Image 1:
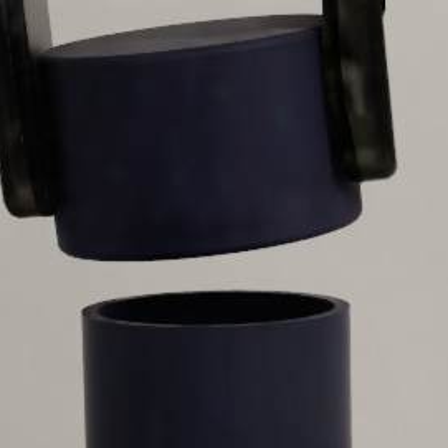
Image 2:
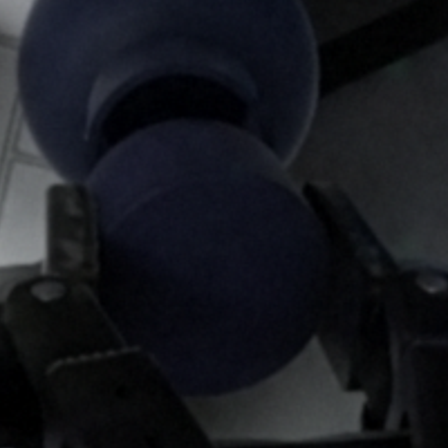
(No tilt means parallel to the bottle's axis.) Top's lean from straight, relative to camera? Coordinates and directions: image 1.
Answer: 2° toward the camera.

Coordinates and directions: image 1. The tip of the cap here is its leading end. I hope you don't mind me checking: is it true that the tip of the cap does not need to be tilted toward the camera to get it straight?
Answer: No

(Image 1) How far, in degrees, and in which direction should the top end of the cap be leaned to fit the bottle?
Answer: 5° to the right

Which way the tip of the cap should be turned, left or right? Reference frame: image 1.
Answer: It should be turned to the left.

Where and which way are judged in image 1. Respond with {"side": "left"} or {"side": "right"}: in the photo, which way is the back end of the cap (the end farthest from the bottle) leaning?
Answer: {"side": "left"}

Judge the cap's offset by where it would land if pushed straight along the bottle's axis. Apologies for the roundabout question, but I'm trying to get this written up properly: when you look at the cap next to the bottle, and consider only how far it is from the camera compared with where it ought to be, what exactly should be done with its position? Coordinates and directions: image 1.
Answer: Move it closer to the camera
